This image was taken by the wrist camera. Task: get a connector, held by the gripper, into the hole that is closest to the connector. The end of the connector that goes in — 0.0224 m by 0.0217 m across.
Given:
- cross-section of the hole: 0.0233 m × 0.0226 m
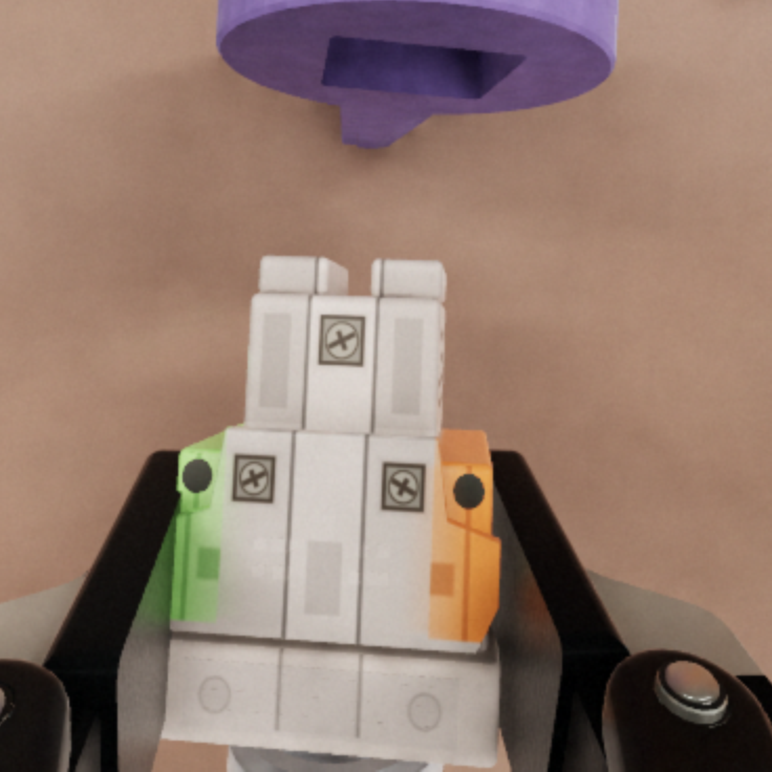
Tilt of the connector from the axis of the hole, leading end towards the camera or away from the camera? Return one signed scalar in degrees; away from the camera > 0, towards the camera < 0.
+4.4
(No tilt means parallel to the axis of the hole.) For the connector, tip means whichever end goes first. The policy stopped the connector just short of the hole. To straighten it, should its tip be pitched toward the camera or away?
Its tip should be pitched toward the camera.
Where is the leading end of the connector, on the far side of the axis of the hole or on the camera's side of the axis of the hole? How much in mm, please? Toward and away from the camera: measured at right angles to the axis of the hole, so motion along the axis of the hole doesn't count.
far side, 1.2 mm
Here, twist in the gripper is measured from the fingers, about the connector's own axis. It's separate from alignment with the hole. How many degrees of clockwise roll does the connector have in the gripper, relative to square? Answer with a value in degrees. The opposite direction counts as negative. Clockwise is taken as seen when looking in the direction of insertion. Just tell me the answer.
-11.6
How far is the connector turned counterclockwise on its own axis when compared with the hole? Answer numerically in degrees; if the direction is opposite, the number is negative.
+14.4
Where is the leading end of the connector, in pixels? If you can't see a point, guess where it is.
(359,263)
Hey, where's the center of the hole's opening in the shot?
(415,72)
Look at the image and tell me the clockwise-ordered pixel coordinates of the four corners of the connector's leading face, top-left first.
(258,254), (443,260), (446,270), (290,265)
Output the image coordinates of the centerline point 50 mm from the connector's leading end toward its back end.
(341,659)
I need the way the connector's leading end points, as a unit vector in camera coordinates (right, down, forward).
[0.04, -1.00, 0.08]
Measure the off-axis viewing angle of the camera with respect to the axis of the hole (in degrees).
74.4°
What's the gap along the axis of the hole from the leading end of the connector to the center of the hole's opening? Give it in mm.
25.1 mm
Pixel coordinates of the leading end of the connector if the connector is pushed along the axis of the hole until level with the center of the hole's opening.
(368,72)
